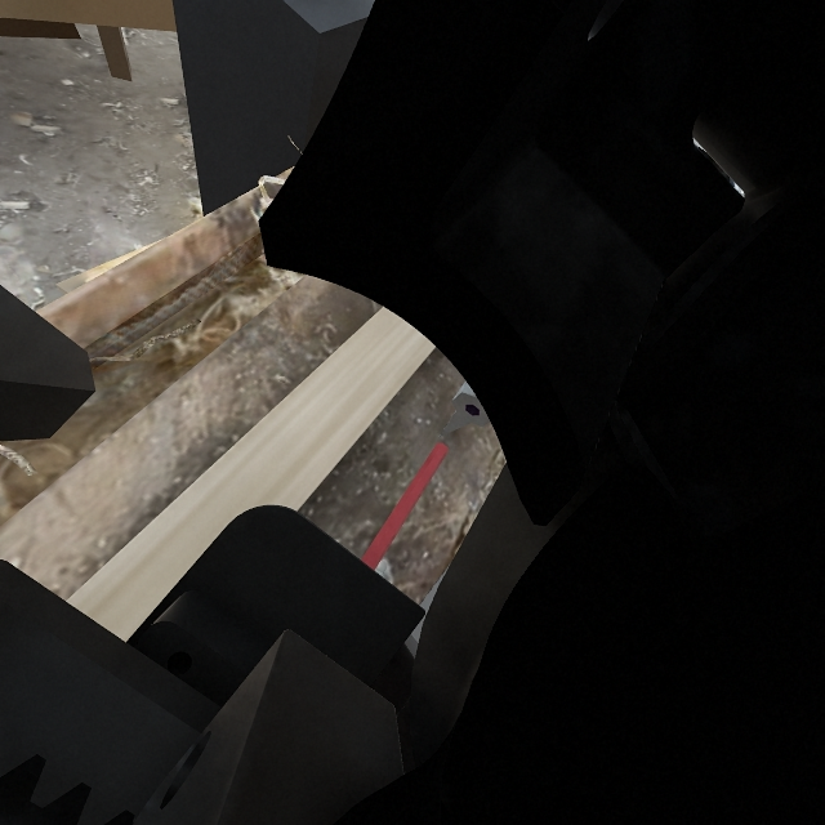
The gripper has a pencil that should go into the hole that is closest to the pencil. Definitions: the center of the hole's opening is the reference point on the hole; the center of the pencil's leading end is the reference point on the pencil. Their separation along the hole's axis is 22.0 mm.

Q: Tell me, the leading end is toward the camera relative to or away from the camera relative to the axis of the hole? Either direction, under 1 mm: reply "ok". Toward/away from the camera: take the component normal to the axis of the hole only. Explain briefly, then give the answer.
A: Leading end at [442, 447], hole at [472, 410]
Gap along the axis ≈ 22.0 mm
Pushed straight in, it lands at [466, 411]
Its miss has a component of 4.6 px away from the camera
Scale that way ≈ 1.3 px/mm
Offset = 4.6 / 1.3 = 3.5 mm
=> away
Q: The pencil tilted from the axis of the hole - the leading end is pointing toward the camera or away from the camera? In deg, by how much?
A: 0°
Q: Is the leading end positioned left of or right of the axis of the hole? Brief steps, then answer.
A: Leading end at [442, 447], hole at [472, 410]
Gap along the axis ≈ 22.0 mm
Pushed straight in, it lands at [466, 411]
Its miss has a component of 4.4 px left
Scale that way ≈ 2.25 px/mm
Offset = 4.4 / 2.25 = 2.0 mm
=> left
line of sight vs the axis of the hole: 54°
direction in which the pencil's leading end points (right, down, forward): [0.51, -0.69, 0.51]
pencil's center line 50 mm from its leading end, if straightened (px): [373, 551]
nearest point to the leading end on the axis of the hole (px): [448, 446]
